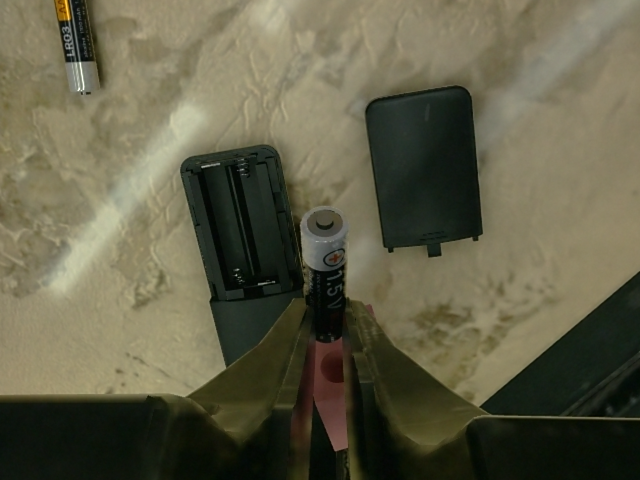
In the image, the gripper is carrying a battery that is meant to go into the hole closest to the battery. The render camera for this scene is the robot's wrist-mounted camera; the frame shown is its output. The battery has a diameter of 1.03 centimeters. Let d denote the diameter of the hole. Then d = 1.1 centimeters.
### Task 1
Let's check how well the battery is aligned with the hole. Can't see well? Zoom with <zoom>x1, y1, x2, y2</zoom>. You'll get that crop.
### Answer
<zoom>230, 230, 420, 420</zoom>
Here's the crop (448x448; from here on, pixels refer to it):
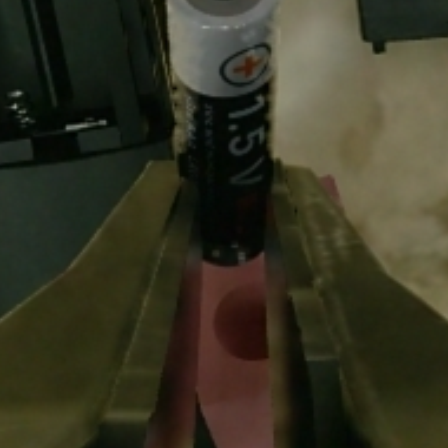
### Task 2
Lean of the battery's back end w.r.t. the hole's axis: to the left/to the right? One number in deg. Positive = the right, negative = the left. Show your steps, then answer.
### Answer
Leading end at [227, 229]
30 mm back along its center line: [224, 71]
If it were straight, that would be at [179, 70]
The difference has a component of 43.1 px to the right
At about 10.33 px/mm, that's 43.1 / 10.33 = 4.2 mm
Its back end leans asin(4.2 / 30) = 8° that way, so its leading end points to the left
Final answer: 8
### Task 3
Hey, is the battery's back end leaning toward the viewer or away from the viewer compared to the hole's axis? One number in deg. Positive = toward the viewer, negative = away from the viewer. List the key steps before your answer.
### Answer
If it were straight, the battery would be seen about 32° from end-on
It's seen about 30° from end-on
Its back end leans 32 - 30 = 2° toward the viewer, so its leading end points away from the viewer
Final answer: 2
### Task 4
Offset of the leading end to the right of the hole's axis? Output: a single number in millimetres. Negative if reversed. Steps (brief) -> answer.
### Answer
Leading end at [227, 229], hole at [255, 320]
Gap along the axis ≈ 23.1 mm
Pushed straight in, it lands at [255, 322]
Its miss has a component of 1.0 px to the left
Scale that way ≈ 7.84 px/mm
Offset = 1.0 / 7.84 = 0.1 mm
Final answer: -0.1
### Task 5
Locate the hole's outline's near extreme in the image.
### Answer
[267, 358]
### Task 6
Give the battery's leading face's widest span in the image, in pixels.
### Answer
90
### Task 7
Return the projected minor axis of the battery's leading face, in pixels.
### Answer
78
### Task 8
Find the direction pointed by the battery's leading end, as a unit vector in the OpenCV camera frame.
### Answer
[0.02, 0.63, 0.78]
